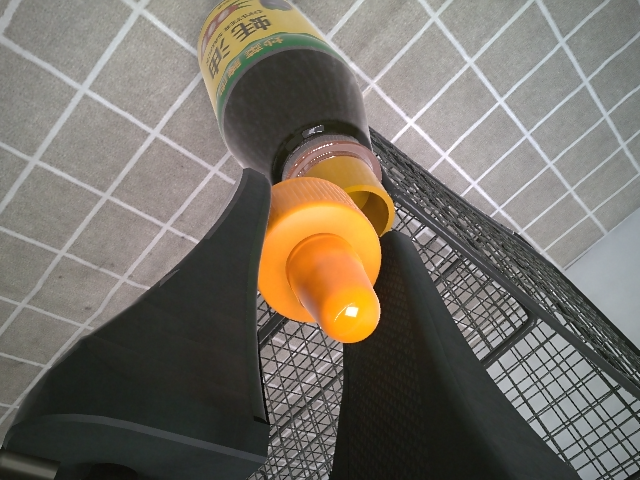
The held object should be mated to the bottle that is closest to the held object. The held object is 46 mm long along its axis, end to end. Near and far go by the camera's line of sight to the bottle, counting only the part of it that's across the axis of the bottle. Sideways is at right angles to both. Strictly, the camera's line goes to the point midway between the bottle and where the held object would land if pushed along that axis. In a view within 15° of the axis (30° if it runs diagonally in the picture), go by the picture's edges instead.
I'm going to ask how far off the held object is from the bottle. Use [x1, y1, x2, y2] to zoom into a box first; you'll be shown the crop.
[110, 120, 460, 470]
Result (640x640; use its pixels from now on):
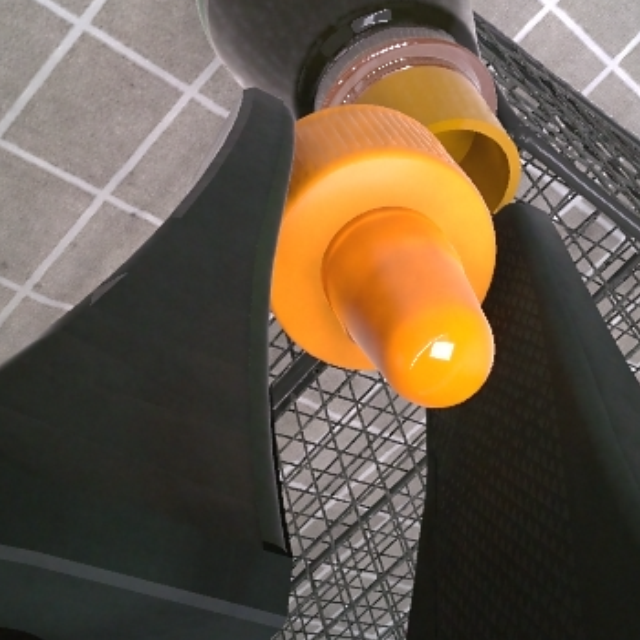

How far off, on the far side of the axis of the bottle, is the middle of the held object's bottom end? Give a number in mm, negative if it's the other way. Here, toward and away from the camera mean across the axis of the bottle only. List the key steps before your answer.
Leading end at (351, 213), bottle at (444, 189)
Gap along the axis ≈ 5.8 mm
Pushed straight on, it lands at (341, 189)
Its miss has a component of 45.6 px nearer to the camera
Scale that way ≈ 5.08 px/mm
Offset = 45.6 / 5.08 = 9.0 mm
=> -9.0

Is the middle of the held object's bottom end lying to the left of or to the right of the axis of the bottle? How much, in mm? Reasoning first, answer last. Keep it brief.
Leading end at (351, 213), bottle at (444, 189)
Gap along the axis ≈ 5.8 mm
Pushed straight on, it lands at (341, 189)
Its miss has a component of 92.2 px to the left
Scale that way ≈ 6.69 px/mm
Offset = 92.2 / 6.69 = 13.8 mm
=> left, 13.8 mm

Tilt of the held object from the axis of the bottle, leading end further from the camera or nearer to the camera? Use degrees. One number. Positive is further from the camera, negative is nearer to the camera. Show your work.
If it were straight, the held object would be seen about 41° from end-on
It's seen about 23° from end-on
Its tail end leans 41 - 23 = 18° nearer to the camera, so its leading end points further from the camera
=> +18
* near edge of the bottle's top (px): (418, 129)
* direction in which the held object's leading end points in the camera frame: [-0.25, -0.34, 0.91]
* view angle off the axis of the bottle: 42°
